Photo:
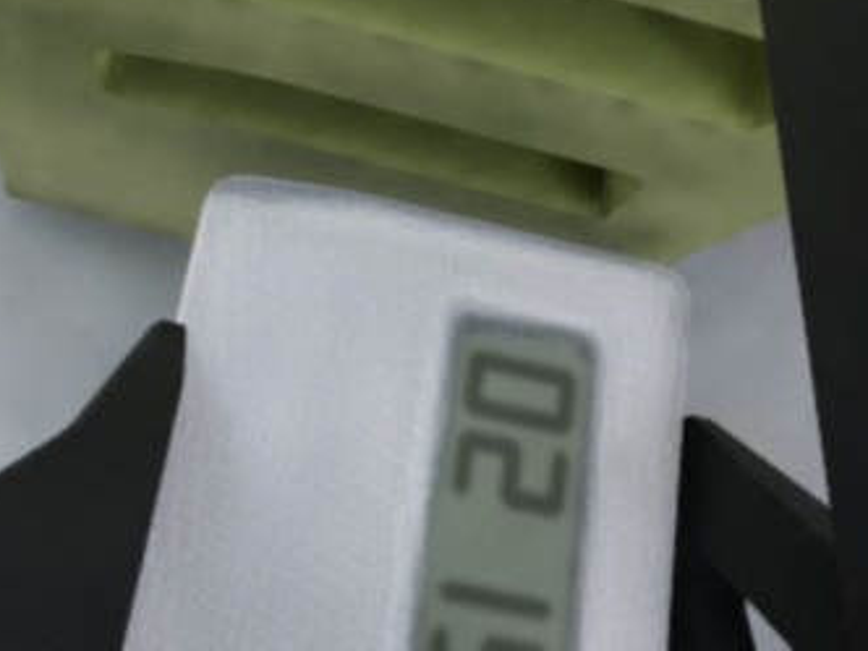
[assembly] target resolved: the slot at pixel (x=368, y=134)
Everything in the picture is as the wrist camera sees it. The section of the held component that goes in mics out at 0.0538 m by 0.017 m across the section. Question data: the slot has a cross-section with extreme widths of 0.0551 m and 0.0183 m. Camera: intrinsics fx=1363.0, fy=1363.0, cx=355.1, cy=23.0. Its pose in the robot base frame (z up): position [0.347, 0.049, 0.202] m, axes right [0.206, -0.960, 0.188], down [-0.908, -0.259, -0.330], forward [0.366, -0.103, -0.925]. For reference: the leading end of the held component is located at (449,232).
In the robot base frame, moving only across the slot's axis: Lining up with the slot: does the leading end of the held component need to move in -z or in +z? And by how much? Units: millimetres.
16 mm +z
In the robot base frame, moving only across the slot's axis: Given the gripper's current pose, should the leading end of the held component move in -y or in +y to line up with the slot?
+y
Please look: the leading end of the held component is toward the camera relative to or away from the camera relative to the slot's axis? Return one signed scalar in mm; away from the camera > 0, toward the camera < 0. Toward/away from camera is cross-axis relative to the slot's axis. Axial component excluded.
18
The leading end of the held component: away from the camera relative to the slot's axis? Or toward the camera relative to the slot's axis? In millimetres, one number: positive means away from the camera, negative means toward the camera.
18
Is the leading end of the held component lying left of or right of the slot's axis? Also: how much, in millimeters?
10 mm right
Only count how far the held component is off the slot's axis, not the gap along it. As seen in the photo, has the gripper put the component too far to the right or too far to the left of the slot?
It has put it too far to the right.
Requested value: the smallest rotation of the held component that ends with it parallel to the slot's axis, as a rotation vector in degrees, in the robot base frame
[0, -4, -1]
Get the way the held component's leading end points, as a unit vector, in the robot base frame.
[1.00, 0.02, -0.08]
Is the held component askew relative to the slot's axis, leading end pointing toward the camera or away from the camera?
away
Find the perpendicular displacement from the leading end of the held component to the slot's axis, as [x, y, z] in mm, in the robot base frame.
[0.0, 13.3, 16.2]
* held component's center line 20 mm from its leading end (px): (421,417)
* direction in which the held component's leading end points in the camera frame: [0.17, -0.88, 0.43]
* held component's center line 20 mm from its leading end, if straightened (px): (414,417)
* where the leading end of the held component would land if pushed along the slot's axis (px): (454,202)
